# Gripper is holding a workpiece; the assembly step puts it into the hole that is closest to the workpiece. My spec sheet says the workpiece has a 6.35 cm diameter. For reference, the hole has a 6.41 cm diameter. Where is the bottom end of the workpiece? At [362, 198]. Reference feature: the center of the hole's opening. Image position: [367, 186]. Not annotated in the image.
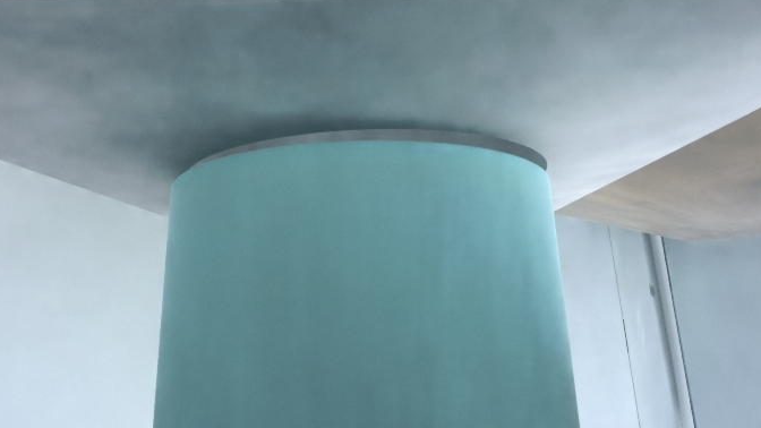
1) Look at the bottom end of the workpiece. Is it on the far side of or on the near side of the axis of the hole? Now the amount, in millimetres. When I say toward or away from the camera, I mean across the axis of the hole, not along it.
3.4 mm to the near side
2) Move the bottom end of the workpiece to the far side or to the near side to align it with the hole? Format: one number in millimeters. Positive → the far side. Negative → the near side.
+3.4
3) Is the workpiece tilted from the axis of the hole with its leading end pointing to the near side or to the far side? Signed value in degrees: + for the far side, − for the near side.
+1
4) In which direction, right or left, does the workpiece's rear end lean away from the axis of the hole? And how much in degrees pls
1° left
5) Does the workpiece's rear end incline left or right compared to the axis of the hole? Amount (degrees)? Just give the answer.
1° left
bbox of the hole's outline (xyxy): [185, 129, 547, 215]
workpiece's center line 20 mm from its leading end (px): [365, 313]
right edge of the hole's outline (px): [536, 180]
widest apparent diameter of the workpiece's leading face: 378 px
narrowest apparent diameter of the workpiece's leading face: 86 px
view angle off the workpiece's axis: 78°
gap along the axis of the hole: 2.8 mm
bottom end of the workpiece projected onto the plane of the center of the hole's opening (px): [362, 182]
